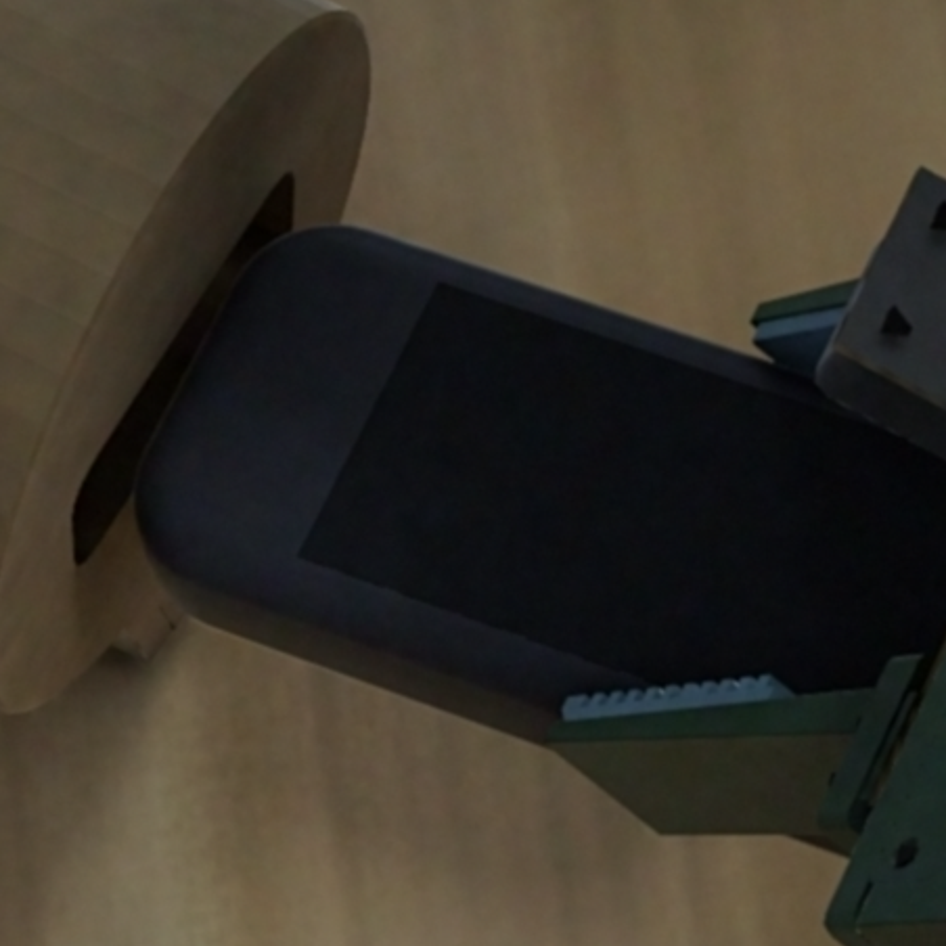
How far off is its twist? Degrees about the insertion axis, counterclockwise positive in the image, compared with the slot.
+3
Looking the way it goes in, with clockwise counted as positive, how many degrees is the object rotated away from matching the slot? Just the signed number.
-3
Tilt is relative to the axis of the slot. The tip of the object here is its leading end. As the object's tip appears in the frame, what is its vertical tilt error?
Tip tilted down
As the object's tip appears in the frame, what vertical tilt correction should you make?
Tip tilted up
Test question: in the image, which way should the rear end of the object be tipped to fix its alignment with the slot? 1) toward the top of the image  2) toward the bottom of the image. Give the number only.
2
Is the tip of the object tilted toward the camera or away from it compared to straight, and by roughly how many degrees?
Away from the camera, 6°
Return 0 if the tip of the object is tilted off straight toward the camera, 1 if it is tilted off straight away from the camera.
1
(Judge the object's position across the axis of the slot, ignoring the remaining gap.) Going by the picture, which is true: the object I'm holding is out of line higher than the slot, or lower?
lower
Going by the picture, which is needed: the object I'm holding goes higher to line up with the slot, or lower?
higher
